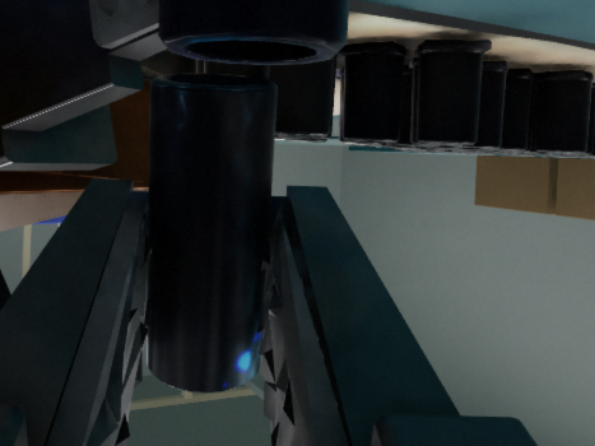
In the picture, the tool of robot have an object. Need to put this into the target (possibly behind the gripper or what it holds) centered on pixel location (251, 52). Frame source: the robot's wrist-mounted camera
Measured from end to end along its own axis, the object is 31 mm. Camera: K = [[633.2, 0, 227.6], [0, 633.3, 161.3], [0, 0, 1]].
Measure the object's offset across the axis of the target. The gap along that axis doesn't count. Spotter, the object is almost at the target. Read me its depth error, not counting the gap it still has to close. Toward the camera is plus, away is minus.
+3.2 mm
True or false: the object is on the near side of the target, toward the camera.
True
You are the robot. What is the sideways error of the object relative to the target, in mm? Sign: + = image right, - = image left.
-3.6 mm
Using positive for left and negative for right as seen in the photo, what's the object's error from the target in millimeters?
+3.6 mm
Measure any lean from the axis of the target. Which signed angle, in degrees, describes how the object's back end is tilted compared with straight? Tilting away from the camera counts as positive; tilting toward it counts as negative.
+12.4°
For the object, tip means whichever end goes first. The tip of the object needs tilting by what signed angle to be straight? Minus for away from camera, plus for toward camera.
-12.4°
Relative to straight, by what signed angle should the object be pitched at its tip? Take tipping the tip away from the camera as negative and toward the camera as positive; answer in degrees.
-12.4°
